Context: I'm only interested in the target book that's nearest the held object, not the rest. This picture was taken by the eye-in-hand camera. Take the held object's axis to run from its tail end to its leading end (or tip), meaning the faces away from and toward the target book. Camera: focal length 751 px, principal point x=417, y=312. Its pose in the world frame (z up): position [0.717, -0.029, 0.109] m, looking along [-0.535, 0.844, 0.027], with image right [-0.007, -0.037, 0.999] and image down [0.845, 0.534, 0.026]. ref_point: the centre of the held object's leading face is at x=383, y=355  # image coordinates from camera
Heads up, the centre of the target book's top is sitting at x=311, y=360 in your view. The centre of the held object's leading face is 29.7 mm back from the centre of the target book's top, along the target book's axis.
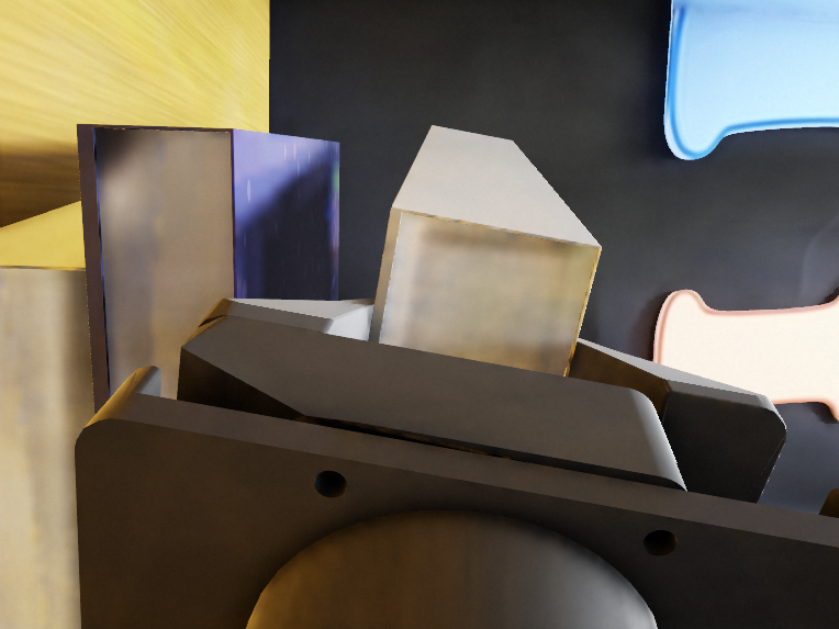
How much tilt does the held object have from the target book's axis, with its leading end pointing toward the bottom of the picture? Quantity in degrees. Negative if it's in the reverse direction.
-9
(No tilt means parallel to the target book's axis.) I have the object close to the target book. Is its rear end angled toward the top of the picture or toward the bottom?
Bottom
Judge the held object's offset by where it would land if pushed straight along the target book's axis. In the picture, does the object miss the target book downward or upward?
It misses upward in the picture.
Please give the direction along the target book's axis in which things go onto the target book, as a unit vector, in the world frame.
[0.00, 0.00, -1.00]
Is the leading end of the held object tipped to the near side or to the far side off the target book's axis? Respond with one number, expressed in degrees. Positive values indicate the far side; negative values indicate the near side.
1
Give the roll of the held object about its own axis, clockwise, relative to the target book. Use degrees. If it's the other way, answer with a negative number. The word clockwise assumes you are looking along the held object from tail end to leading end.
-6
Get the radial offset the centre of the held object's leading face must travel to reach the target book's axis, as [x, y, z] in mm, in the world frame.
[2.3, 1.9, 0.0]
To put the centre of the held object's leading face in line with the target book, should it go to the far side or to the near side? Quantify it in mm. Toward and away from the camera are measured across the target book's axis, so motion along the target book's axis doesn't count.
Can't tell exactly from this view: probably between 14.0 mm to the near side and 3.0 mm to the far side. A closer look or another angle would help.
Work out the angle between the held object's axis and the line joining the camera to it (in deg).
88
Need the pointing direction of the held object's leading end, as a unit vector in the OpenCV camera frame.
[-0.98, -0.19, -0.01]
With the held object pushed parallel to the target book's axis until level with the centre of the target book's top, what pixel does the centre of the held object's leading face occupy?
x=311, y=353
